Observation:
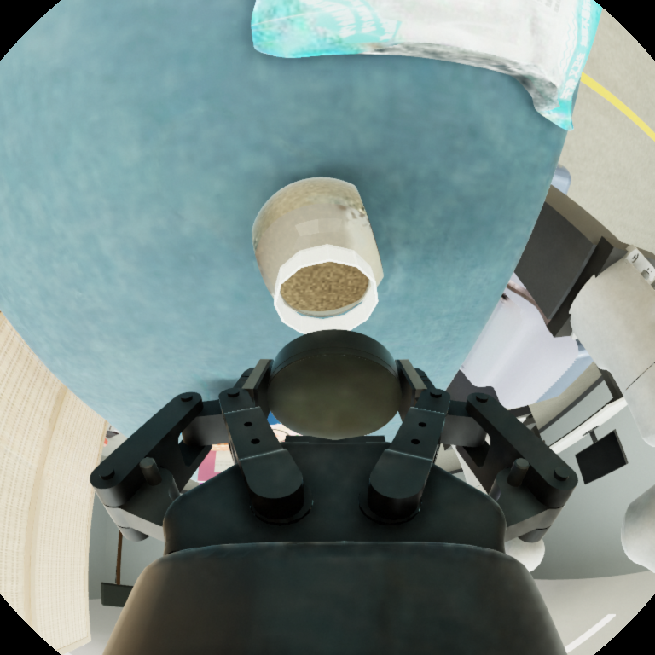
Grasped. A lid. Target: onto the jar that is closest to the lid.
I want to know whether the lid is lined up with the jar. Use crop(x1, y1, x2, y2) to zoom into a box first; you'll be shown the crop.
crop(220, 230, 470, 480)
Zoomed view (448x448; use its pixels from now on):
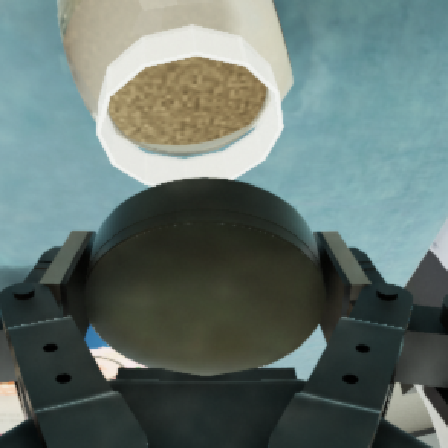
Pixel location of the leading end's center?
(204, 267)
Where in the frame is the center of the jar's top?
(191, 129)
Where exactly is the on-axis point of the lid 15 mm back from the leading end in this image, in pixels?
(204, 307)
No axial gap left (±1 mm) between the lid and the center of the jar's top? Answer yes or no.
no
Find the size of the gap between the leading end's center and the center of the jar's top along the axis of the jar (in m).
0.039 m
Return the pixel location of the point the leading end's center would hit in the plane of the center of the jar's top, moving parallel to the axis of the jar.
(193, 168)
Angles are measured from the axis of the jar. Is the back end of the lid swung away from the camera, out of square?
No
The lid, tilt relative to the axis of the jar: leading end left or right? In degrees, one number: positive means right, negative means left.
+5
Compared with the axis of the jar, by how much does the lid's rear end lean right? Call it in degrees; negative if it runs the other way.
-5
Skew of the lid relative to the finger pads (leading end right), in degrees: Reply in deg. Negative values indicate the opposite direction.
0
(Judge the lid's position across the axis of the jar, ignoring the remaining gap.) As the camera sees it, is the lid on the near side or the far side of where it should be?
the far side
